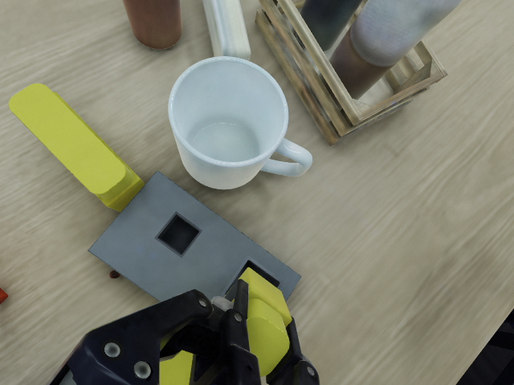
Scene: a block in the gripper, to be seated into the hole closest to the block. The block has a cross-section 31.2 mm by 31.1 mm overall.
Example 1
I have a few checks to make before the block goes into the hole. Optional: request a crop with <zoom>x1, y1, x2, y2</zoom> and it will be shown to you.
<zoom>140, 235, 290, 385</zoom>
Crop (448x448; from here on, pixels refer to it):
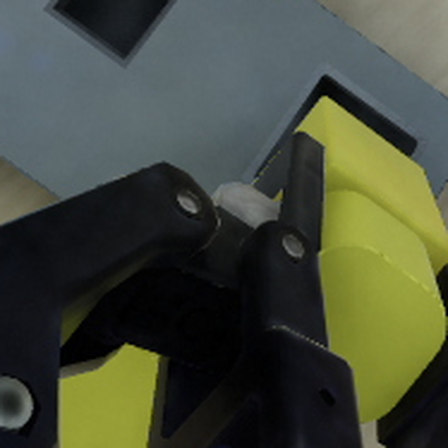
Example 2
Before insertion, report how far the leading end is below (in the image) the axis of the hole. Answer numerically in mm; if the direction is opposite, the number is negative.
2
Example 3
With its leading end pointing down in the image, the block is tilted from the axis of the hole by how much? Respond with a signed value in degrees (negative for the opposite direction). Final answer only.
-14.8
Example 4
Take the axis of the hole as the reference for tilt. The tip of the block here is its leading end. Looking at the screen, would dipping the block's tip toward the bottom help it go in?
Yes
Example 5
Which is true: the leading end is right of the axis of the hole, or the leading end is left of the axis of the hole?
Left
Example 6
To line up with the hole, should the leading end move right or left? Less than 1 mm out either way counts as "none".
Right
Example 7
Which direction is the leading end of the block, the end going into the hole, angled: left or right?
right
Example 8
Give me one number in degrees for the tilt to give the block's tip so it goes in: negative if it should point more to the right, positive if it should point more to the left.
+6.0°
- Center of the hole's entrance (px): (338, 159)
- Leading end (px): (334, 183)
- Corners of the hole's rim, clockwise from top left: (324, 72), (419, 142), (351, 249), (252, 177)
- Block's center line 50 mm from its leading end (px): (350, 305)
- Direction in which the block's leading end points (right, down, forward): [-0.08, -0.07, 0.99]
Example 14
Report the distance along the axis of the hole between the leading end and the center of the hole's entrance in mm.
Unclear when looking along the axis: about 5 to 30 mm. A look from the side would help.
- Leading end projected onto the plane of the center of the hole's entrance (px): (319, 168)
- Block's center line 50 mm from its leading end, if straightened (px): (380, 231)
